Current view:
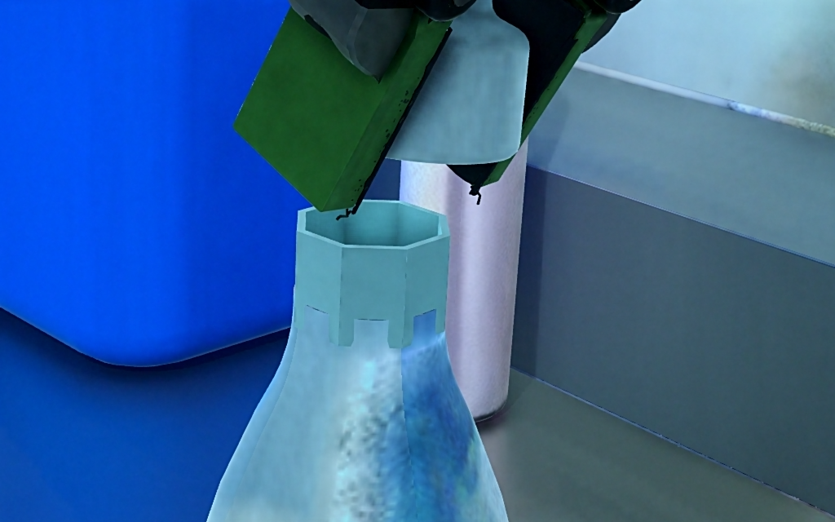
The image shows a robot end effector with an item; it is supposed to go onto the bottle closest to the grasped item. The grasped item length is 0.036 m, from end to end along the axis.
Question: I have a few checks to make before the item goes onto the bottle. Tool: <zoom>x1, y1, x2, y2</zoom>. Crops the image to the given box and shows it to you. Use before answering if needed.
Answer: <zoom>180, 20, 560, 400</zoom>
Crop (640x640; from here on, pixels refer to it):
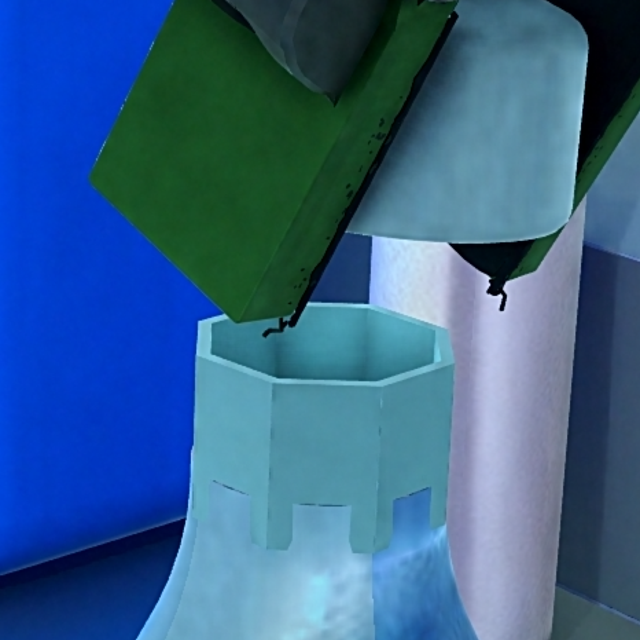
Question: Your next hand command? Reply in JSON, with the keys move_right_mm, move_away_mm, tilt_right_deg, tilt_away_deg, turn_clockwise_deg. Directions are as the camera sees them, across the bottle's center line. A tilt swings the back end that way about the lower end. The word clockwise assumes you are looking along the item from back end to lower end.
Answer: {"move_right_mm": -6.7, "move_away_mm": 12.8, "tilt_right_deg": -3, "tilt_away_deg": -5, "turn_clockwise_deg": 0}
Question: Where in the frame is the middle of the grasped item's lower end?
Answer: (397, 208)
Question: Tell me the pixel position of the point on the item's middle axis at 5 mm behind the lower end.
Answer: (402, 159)
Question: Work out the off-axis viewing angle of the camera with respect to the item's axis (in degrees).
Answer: 79.3
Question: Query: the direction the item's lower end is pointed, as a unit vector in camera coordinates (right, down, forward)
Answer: [-0.10, 0.96, 0.26]
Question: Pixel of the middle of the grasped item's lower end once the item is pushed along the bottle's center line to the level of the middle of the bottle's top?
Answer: (387, 384)
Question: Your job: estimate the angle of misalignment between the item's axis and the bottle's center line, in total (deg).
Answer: 6.0
